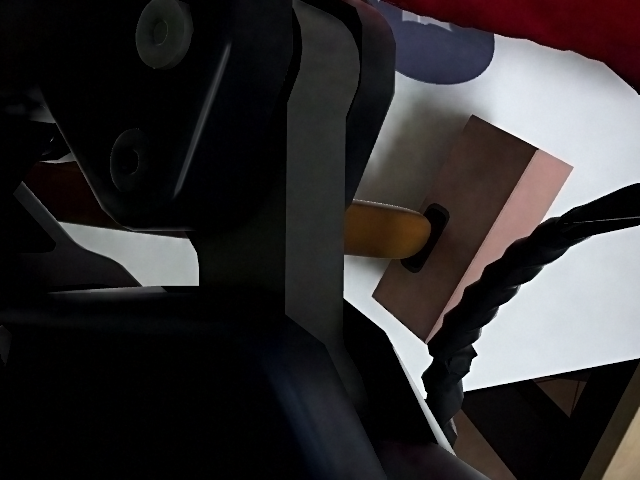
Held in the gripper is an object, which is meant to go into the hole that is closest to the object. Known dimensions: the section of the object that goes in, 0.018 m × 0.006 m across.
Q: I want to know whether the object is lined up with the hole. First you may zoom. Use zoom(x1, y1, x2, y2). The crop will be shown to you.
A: zoom(340, 160, 490, 310)
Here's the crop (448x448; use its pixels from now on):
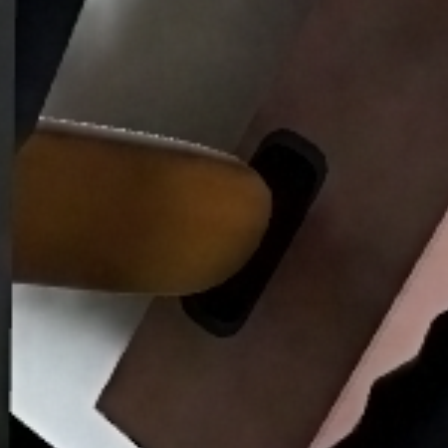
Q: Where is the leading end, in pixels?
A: x=250, y=233
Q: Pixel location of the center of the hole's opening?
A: x=252, y=233
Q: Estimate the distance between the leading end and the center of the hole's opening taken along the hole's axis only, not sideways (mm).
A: 0.0
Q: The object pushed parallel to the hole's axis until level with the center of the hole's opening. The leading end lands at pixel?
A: x=250, y=233
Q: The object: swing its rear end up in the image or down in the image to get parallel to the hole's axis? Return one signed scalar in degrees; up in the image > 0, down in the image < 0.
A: +5
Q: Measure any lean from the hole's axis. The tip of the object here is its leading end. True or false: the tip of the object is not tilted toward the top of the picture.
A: False
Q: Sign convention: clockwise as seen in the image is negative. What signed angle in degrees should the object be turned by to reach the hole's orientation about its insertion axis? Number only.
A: 5
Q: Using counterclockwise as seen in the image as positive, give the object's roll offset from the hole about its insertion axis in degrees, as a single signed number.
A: -5
